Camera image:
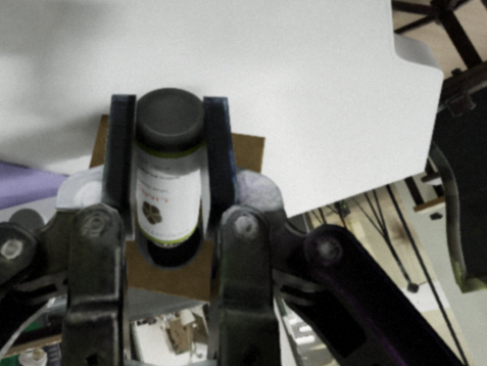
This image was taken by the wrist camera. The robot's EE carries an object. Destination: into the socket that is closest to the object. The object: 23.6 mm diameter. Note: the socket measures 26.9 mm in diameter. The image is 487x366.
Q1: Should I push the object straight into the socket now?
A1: No. Tilt the object's back end 5 deg left and 21 deg toward the bottom of the picture, pivoting on its leading end. Then guide it straight in.

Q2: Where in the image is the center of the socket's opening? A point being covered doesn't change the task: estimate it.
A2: (169, 234)

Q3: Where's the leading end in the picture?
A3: (167, 230)

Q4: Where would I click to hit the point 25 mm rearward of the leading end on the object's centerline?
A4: (168, 196)

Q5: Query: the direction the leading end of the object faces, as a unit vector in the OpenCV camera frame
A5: [-0.02, 0.65, 0.76]

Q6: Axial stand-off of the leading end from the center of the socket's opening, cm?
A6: Hard to tell from nearly end-on: roughly 0.30 to 2.50 cm. A side view would settle it.

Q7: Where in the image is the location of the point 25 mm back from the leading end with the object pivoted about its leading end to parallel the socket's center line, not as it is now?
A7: (161, 220)

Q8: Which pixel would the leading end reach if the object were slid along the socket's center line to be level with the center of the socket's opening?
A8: (169, 233)
